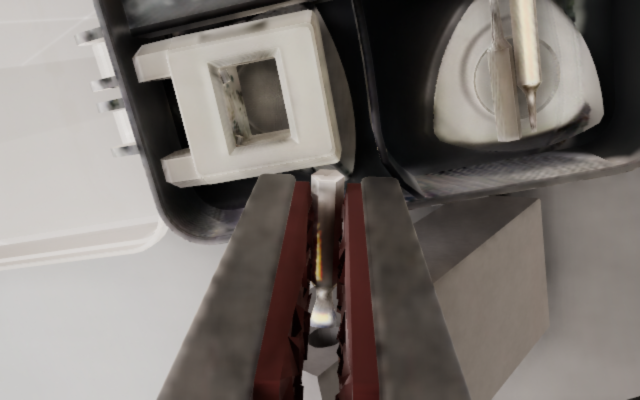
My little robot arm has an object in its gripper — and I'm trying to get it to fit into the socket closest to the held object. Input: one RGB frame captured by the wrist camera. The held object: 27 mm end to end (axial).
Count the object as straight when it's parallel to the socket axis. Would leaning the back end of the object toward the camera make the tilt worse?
Yes

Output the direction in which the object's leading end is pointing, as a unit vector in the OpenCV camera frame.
[-0.02, 0.88, 0.47]

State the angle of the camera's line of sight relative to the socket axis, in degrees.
59.1

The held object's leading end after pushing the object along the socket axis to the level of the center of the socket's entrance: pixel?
(325, 336)

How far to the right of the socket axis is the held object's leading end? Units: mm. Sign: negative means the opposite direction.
0.0

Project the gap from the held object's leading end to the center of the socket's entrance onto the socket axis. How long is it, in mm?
1.8 mm

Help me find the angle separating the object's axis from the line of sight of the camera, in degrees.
47.5

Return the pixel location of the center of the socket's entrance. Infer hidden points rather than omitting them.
(325, 336)

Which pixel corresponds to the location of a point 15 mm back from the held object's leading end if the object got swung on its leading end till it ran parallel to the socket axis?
(305, 241)

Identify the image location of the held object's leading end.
(323, 326)

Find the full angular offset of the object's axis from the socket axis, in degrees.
17.1
